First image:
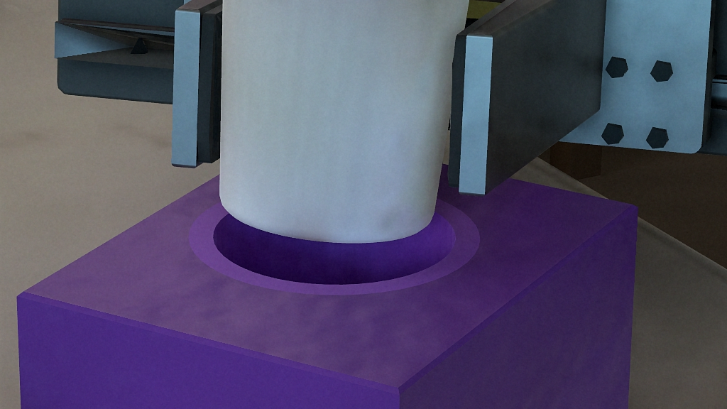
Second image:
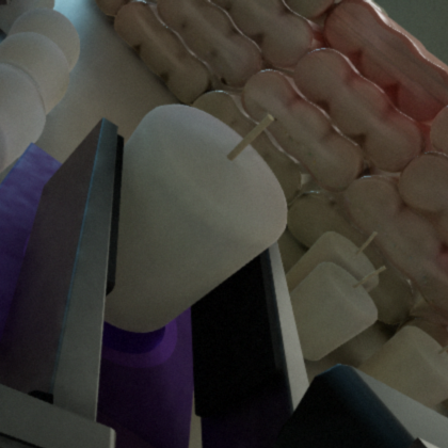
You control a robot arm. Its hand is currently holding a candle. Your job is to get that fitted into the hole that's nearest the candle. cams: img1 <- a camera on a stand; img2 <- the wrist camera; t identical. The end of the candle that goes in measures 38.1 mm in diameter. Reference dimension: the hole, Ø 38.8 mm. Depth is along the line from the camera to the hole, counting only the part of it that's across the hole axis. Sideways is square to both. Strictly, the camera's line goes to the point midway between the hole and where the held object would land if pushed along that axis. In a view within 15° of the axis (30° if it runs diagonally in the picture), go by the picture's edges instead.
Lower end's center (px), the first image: (325, 214)
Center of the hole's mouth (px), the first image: (334, 235)
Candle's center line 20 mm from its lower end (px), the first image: (336, 93)
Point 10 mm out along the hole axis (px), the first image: (334, 177)
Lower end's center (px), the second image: (116, 277)
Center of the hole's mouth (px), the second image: (104, 289)
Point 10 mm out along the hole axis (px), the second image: (127, 264)
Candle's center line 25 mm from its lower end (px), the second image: (175, 215)
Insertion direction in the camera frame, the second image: [-0.57, 0.65, 0.50]
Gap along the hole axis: 4.1 mm
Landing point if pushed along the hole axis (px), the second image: (107, 287)
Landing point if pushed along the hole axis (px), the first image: (325, 238)

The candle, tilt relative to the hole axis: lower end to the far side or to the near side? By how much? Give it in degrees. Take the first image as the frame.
6° to the near side

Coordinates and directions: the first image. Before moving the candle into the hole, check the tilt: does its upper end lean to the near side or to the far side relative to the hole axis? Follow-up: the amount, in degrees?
6° to the far side

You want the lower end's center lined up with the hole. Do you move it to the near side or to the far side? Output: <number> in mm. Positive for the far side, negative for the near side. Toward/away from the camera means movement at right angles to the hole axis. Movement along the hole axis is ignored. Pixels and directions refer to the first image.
+1.3

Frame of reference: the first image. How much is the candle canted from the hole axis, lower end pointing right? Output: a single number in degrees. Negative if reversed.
-5

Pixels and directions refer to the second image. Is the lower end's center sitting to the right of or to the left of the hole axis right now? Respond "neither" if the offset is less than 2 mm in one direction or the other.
neither
